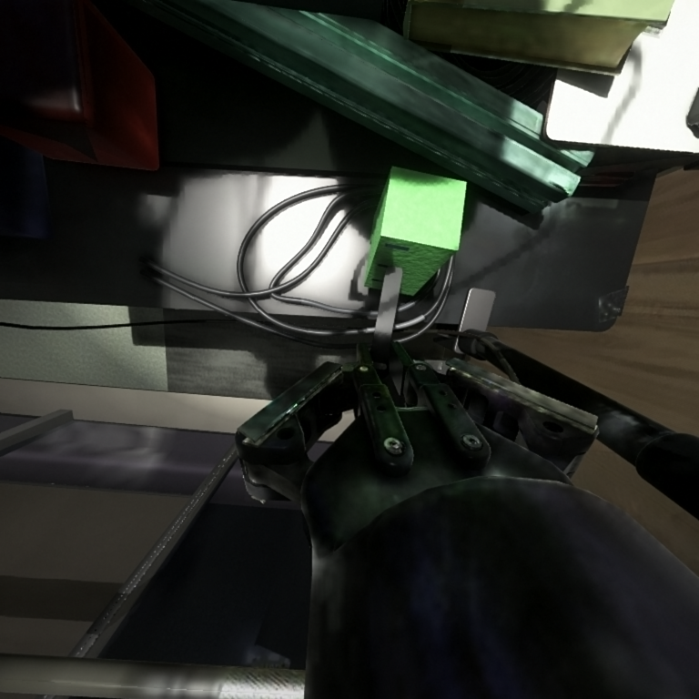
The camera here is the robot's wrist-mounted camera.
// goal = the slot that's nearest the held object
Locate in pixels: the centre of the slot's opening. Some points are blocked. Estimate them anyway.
[387, 266]
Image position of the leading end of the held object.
[395, 266]
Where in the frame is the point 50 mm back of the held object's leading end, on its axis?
[382, 335]
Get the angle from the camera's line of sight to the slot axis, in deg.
63 degrees
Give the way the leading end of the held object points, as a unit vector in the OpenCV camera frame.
[0.18, -0.98, -0.04]
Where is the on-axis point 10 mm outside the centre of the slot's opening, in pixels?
[385, 279]
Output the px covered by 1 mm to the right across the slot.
1.4
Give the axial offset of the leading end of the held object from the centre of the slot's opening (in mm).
0 mm
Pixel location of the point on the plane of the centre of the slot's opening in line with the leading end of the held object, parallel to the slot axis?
[395, 266]
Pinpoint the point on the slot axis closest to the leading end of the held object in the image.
[387, 267]
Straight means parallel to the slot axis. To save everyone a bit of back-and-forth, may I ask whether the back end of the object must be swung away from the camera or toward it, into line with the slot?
Toward
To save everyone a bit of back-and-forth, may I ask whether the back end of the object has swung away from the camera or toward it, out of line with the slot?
Away
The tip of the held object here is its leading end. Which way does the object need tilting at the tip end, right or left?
Left
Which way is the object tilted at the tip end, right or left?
Right
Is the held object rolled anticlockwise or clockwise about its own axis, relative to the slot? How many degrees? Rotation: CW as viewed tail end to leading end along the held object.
anticlockwise, 6 degrees
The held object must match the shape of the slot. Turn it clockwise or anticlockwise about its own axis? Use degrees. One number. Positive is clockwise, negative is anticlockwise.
6
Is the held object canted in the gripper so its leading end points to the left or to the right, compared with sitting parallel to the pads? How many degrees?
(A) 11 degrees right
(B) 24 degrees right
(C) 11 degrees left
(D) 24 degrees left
A
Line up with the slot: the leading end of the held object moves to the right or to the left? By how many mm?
left, 5 mm
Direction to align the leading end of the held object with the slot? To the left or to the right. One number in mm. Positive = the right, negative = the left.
-5
